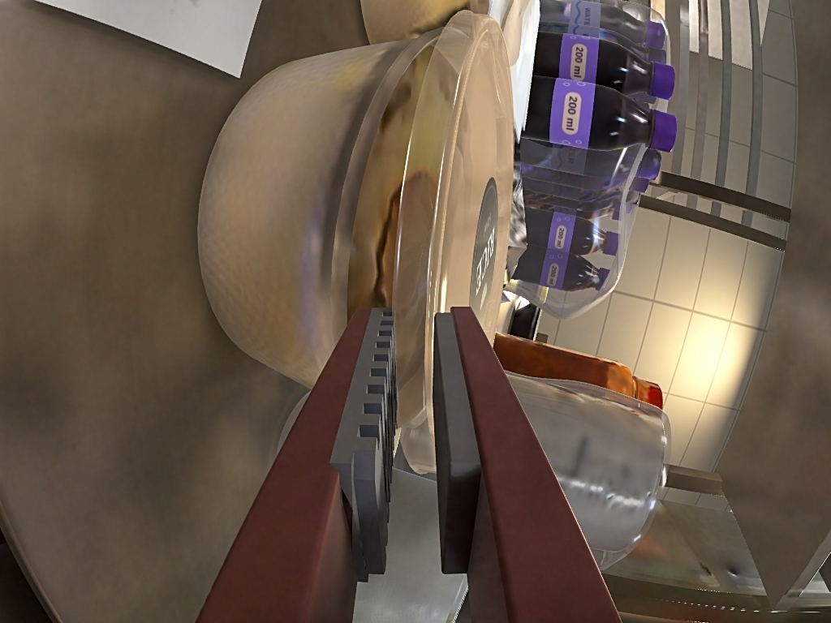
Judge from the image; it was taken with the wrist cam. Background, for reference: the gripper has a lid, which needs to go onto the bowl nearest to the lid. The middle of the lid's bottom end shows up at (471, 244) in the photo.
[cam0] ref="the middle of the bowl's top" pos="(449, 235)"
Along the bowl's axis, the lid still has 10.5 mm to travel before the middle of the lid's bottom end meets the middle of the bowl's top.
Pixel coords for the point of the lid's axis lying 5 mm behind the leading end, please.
(486, 246)
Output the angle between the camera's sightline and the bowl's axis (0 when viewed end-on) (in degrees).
73.9
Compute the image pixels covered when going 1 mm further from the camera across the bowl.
0.8
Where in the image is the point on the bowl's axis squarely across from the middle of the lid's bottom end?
(478, 241)
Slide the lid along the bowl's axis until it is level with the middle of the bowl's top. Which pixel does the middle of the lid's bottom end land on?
(442, 239)
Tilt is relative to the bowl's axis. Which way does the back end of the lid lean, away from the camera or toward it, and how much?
Away from the camera, 3.6 degrees.
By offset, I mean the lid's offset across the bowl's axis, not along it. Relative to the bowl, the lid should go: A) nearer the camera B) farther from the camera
B
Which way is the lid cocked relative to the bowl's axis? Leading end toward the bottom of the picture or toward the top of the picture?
down
